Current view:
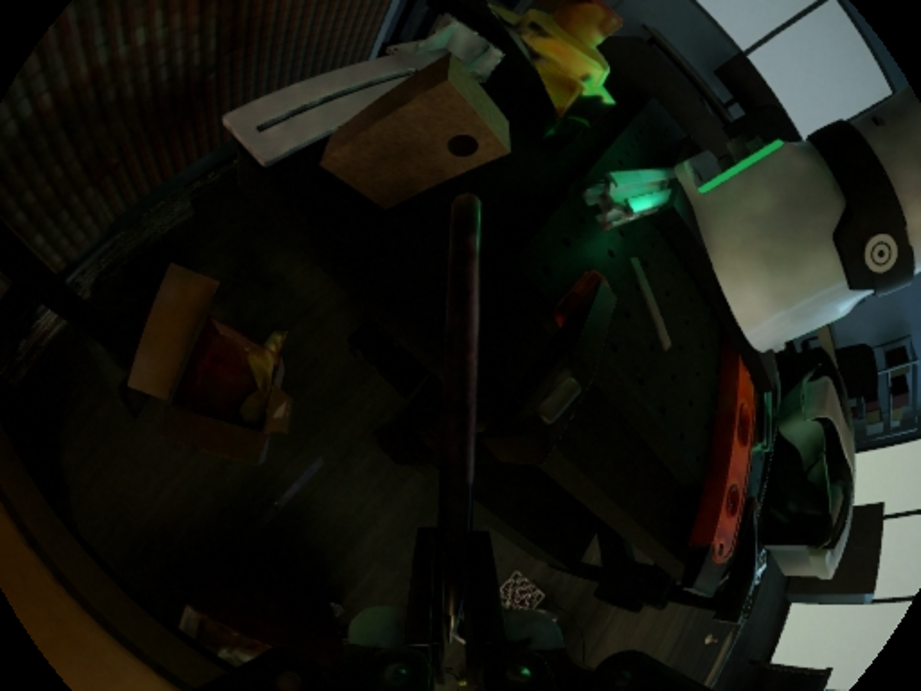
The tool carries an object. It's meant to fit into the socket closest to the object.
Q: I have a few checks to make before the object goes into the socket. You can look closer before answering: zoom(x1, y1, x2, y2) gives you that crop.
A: zoom(370, 120, 550, 300)
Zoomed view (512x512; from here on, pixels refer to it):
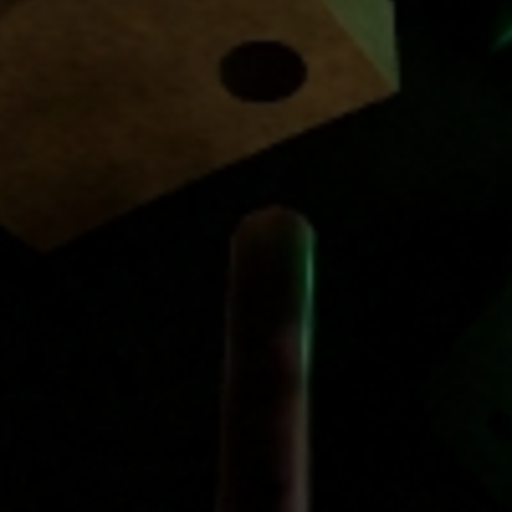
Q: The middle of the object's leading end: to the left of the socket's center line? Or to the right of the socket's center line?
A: Right
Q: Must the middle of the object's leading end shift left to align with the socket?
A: Yes
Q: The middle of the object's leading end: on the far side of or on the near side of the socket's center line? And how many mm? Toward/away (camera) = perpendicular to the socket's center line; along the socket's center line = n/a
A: 3 mm to the far side
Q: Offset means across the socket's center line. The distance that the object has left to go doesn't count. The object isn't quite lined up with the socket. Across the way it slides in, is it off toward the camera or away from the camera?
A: away
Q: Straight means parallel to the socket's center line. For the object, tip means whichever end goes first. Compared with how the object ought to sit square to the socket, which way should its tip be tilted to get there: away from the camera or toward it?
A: Away from the camera
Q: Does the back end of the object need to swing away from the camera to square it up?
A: No
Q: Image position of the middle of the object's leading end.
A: (274, 224)
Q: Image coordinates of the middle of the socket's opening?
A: (262, 72)
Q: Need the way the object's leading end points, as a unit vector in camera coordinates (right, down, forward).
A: [0.04, -0.98, 0.19]
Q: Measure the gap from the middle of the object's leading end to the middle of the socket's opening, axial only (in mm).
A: 22
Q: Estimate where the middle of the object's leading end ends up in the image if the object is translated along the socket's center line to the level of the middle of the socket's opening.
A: (280, 92)
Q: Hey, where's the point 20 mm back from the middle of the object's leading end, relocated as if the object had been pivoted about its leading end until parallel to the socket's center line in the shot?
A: (267, 376)
